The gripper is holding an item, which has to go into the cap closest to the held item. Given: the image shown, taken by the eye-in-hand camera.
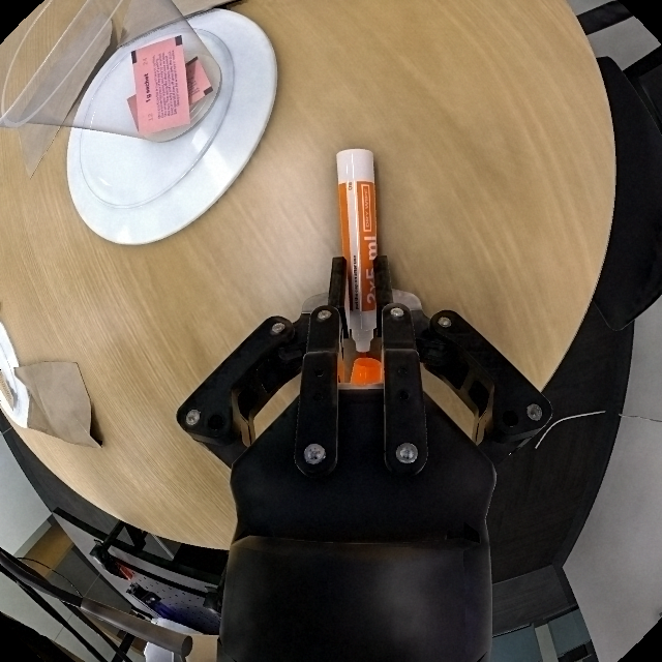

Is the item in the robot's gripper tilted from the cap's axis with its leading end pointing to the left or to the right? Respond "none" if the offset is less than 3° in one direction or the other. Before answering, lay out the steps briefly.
Leading end at (363, 359)
50 mm back along its center line: (360, 268)
If it were straight, that would be at (371, 268)
The difference has a component of 10.7 px to the left
At about 1.94 px/mm, that's 10.7 / 1.94 = 5.5 mm
Its back end leans asin(5.5 / 50) = 6° that way, so its leading end points to the right
Final answer: right
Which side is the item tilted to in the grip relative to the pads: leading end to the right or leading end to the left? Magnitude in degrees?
left, 1°
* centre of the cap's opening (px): (367, 362)
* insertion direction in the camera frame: [-0.06, 0.95, 0.29]
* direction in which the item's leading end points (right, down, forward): [0.05, 0.96, 0.29]
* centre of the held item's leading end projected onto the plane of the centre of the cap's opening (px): (362, 361)
